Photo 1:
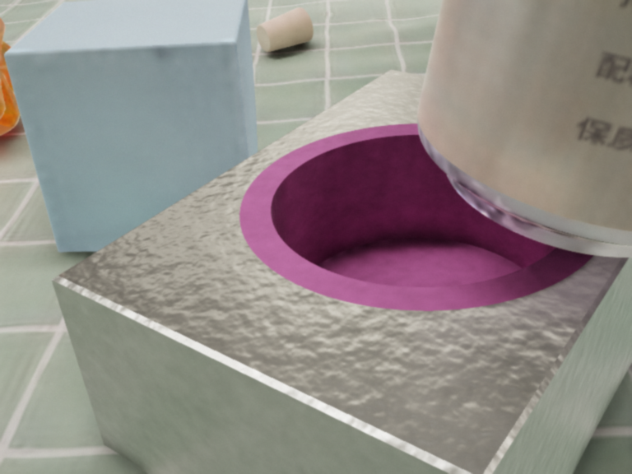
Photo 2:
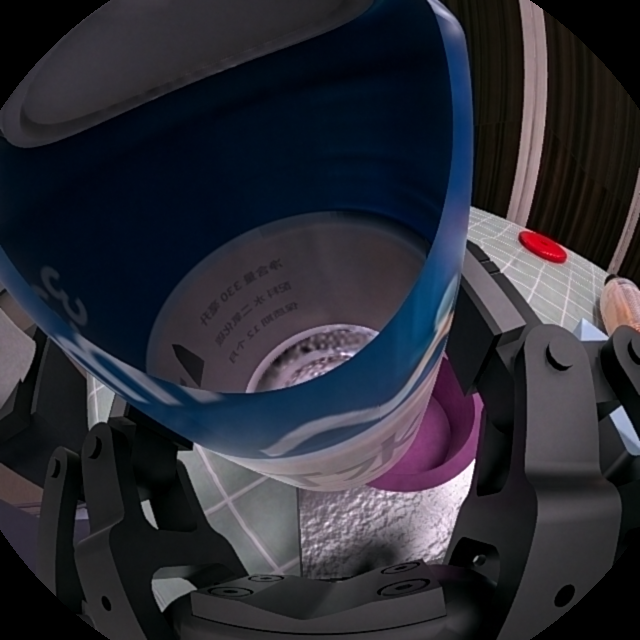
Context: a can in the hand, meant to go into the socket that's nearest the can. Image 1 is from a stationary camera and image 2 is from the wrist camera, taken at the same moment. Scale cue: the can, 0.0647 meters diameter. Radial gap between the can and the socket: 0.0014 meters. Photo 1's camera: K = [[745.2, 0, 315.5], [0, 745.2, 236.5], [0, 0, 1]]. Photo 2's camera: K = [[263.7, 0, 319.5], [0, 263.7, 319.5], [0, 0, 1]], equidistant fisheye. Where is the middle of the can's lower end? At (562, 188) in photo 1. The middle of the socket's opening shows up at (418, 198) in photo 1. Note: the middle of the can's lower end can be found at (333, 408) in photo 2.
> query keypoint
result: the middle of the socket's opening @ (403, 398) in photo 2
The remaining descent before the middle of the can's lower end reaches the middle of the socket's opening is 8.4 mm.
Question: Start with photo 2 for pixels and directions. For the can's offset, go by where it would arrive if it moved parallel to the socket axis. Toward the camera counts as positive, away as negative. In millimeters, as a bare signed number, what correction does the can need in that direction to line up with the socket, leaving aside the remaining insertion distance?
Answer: -15.4
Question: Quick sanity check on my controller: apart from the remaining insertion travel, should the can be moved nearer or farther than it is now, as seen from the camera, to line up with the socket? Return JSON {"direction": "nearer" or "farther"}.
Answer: {"direction": "farther"}
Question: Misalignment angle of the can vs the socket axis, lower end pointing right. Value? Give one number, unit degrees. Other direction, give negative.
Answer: 7
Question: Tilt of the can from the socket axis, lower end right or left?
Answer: right
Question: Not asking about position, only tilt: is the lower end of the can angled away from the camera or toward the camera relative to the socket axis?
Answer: away
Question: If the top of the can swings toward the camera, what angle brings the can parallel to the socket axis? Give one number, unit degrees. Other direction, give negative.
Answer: -9
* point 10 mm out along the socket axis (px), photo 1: (418, 159)
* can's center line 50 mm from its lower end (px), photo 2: (294, 323)
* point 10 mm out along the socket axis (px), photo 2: (407, 385)
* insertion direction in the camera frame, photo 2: [0.05, 0.75, 0.66]
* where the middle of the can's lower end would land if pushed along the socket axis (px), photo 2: (333, 418)
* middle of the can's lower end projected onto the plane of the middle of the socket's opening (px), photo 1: (557, 222)
